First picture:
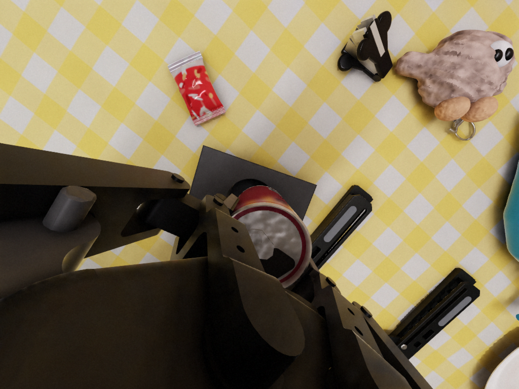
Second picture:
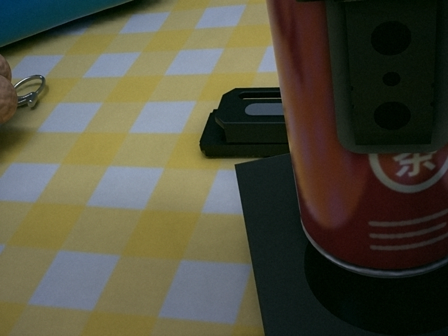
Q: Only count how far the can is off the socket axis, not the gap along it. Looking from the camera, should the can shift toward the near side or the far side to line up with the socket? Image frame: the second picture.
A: Near side
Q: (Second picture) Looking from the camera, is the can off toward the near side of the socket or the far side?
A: Far side
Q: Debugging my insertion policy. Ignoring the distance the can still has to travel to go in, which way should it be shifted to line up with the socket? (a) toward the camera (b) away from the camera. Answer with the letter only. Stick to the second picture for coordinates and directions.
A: a
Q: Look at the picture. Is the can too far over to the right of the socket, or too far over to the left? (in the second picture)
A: left
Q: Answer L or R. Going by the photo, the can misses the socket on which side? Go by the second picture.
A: L
